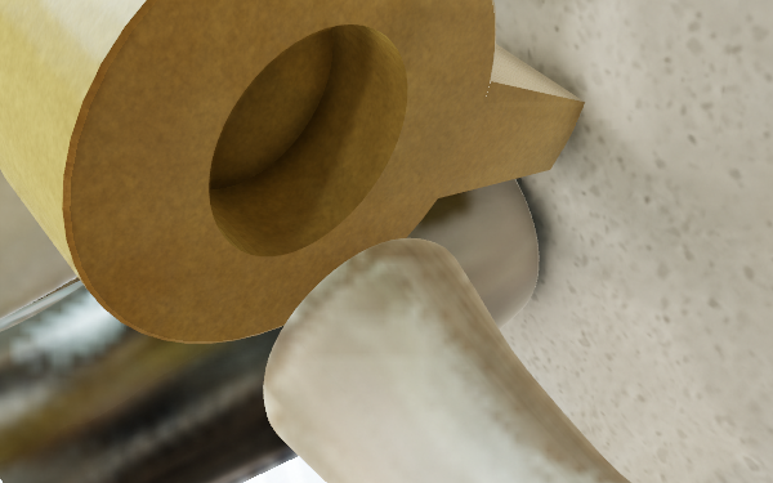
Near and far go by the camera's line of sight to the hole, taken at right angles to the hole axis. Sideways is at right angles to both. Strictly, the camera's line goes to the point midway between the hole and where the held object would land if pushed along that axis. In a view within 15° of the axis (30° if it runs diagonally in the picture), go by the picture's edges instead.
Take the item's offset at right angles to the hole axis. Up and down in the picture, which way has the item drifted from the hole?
Down
